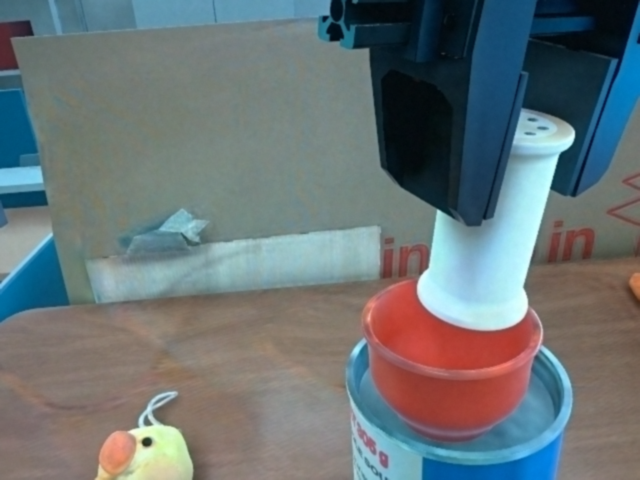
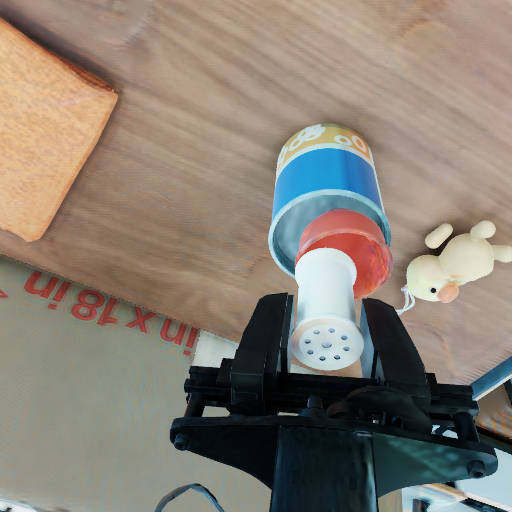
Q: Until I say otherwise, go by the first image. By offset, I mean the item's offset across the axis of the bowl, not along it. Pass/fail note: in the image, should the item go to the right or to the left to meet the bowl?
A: To the left
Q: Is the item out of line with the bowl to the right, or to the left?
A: right
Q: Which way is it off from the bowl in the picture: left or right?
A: Right
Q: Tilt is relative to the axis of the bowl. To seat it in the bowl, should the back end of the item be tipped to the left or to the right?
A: left
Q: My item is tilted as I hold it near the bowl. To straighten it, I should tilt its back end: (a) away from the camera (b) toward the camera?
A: a
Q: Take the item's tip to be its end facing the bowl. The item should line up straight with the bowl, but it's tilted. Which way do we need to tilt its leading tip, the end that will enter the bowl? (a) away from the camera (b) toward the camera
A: b
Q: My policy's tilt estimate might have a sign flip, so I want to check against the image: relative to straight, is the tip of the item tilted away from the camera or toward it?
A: The tip is tilted away from the camera.
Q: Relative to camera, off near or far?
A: Far
